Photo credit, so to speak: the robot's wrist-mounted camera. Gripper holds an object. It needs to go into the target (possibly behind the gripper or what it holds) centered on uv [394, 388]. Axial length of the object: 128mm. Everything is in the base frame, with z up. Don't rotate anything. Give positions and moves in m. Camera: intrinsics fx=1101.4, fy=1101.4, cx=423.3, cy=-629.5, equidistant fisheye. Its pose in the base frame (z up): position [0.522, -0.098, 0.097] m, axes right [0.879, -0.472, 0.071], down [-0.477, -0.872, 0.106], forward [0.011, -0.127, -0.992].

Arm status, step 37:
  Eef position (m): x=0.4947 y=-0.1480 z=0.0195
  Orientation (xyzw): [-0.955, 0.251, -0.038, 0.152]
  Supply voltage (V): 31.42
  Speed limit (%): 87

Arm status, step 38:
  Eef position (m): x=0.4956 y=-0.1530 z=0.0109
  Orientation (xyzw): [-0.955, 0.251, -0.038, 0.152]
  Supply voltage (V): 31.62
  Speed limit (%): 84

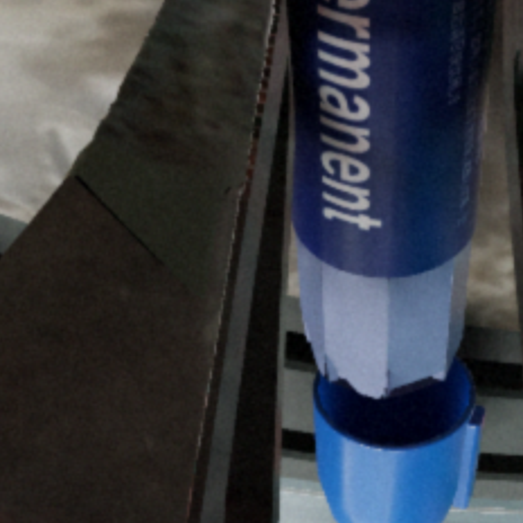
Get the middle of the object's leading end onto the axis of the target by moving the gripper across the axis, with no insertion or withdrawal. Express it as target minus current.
x=0.0014 y=-0.0009 z=-0.0016
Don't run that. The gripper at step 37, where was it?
x=0.4947 y=-0.1480 z=0.0195
